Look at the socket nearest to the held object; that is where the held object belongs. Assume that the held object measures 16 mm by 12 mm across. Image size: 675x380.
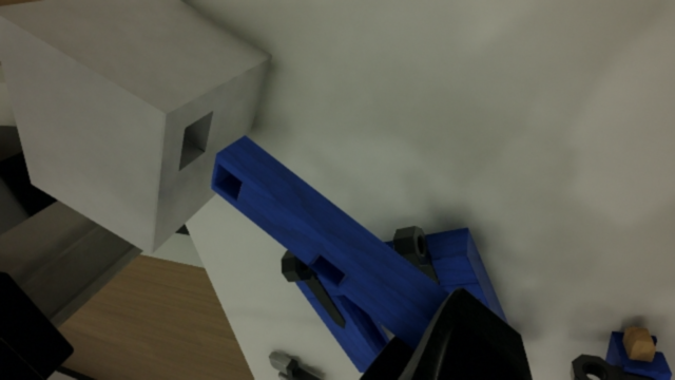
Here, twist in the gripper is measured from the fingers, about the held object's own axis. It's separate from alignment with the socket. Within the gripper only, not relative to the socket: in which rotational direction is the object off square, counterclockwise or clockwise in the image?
Counterclockwise
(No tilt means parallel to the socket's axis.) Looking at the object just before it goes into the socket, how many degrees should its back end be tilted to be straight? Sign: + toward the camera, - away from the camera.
-4°
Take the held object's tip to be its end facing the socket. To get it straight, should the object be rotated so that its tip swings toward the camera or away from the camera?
Toward the camera
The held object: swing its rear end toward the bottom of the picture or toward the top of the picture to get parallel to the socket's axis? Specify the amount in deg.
7 degrees up
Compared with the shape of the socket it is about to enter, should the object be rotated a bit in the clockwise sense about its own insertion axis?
Yes
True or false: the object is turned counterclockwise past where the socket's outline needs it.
True
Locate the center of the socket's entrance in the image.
(196, 141)
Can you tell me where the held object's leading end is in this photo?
(226, 161)
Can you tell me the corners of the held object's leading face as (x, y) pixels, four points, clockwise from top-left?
(215, 153), (245, 134), (236, 168), (209, 187)
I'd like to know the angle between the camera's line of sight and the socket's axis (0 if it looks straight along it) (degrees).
67
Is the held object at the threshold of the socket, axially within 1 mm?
No
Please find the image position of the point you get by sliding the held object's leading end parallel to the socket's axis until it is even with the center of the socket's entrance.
(195, 142)
